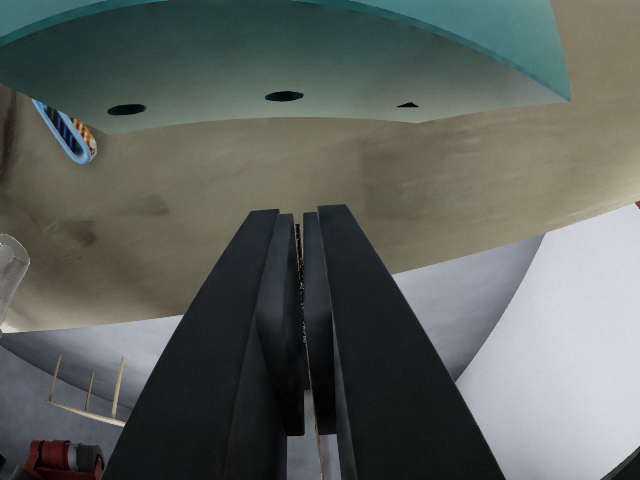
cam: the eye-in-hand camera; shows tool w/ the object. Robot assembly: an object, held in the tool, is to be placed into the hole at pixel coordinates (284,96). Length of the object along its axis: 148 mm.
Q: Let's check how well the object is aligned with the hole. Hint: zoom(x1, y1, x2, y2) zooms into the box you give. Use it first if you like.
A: zoom(130, 30, 420, 320)
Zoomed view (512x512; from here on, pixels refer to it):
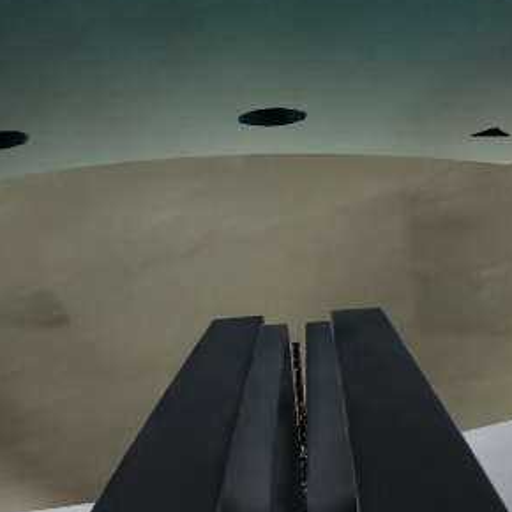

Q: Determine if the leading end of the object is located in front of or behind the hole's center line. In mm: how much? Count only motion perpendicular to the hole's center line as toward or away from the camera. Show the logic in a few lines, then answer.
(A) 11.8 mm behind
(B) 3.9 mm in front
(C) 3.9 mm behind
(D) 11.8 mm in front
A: Leading end at (295, 341), hole at (272, 117)
Gap along the axis ≈ 26.3 mm
Pushed straight in, it lands at (282, 141)
Its miss has a component of 23.7 px away from the viewer
Scale that way ≈ 2.01 px/mm
Offset = 23.7 / 2.01 = 11.8 mm
Final answer: A

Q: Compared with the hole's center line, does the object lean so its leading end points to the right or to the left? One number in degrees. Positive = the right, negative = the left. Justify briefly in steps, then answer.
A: Leading end at (295, 341)
10 mm back along its center line: (301, 415)
If it were straight, that would be at (301, 413)
The difference has a component of 0.0 px to the left
At about 7.4 px/mm, that's 0.0 / 7.4 = 0.0 mm
Its tail end leans asin(0.0 / 10) = 0° that way
Final answer: 0
